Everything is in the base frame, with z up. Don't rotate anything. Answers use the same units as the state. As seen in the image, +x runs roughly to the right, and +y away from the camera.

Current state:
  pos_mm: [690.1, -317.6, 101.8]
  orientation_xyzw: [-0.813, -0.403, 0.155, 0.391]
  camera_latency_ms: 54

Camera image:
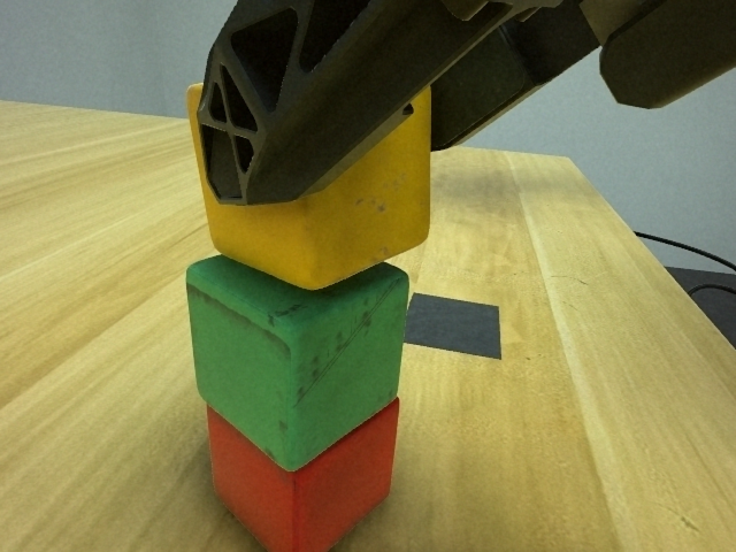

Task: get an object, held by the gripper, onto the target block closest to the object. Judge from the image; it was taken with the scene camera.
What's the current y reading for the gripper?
-317.6

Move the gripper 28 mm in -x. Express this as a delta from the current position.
[-28.0, 0.0, 0.0]

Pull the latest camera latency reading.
54 ms

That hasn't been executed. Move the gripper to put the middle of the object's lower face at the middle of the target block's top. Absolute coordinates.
[685.2, -324.0, 98.8]
